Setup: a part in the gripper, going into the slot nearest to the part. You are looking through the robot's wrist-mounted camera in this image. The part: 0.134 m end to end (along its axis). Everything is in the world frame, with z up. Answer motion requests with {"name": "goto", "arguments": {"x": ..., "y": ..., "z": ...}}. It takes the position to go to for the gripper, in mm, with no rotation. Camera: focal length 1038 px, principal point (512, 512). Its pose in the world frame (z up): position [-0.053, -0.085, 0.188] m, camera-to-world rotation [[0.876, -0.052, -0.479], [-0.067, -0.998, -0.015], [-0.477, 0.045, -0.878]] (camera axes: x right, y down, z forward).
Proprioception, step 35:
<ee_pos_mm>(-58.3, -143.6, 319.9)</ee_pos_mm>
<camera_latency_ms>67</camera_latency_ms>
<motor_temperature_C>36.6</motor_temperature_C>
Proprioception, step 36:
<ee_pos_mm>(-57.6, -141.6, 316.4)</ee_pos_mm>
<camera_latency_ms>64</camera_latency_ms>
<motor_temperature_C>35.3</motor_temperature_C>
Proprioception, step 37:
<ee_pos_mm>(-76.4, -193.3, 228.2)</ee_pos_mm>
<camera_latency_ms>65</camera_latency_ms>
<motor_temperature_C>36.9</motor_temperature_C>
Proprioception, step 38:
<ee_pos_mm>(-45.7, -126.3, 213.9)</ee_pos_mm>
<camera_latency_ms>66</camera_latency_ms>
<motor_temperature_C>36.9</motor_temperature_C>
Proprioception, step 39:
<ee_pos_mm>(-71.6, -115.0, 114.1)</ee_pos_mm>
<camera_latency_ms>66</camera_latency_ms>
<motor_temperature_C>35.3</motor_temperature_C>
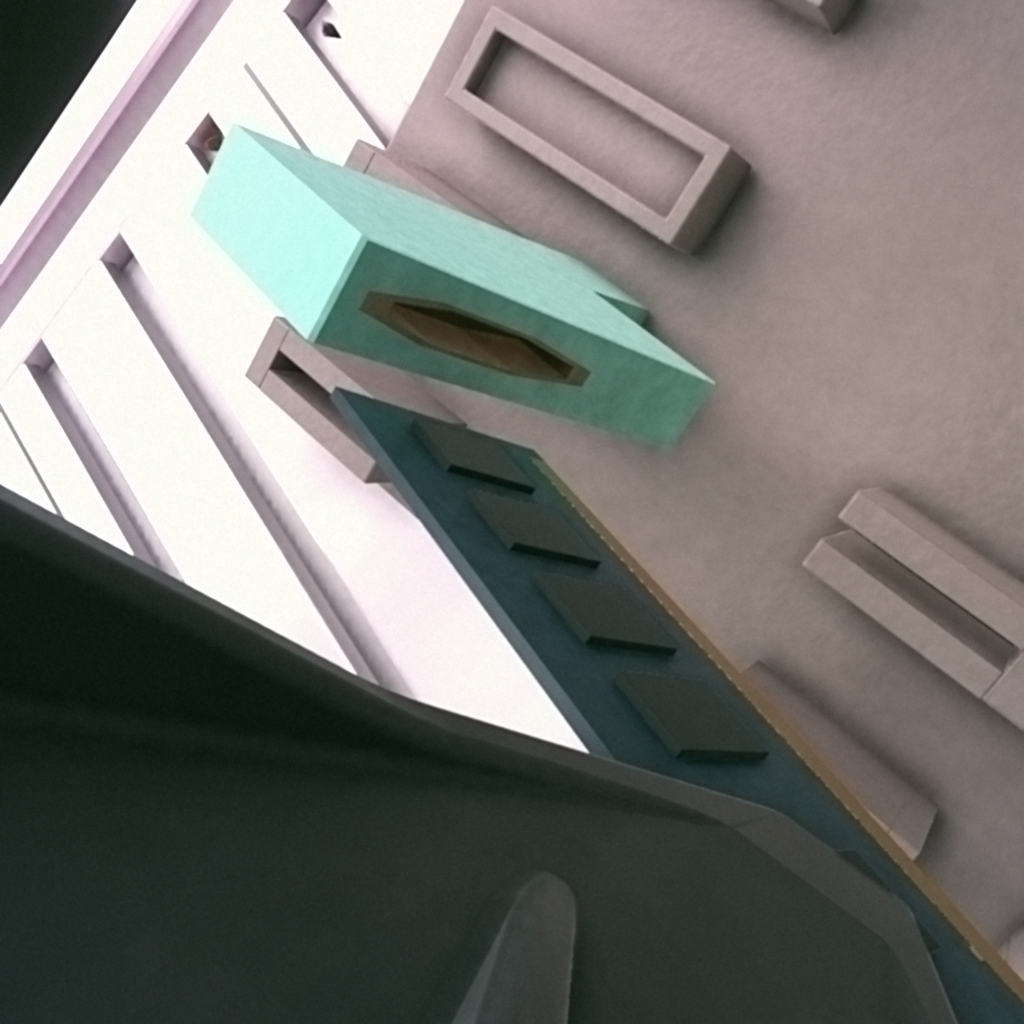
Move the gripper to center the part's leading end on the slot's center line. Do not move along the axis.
{"name": "goto", "arguments": {"x": -64.6, "y": -107.7, "z": 111.3}}
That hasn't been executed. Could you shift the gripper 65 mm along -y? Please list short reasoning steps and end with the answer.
Now at (-71.6, -115.0, 114.1)
Move by (0.0, -65.0, 0.0)
x: -71.6 + 0.0 = -71.6
y: -115.0 - 65.0 = -180.0
z: 114.1 + 0.0 = 114.1
Answer: {"name": "goto", "arguments": {"x": -71.6, "y": -180.0, "z": 114.1}}
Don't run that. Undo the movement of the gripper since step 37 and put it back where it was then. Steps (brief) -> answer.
Now at (-71.6, -115.0, 114.1)
Move by (-4.8, -78.3, 114.1)
x: -71.6 - 4.8 = -76.4
y: -115.0 - 78.3 = -193.3
z: 114.1 + 114.1 = 228.2
Answer: {"name": "goto", "arguments": {"x": -76.4, "y": -193.3, "z": 228.2}}
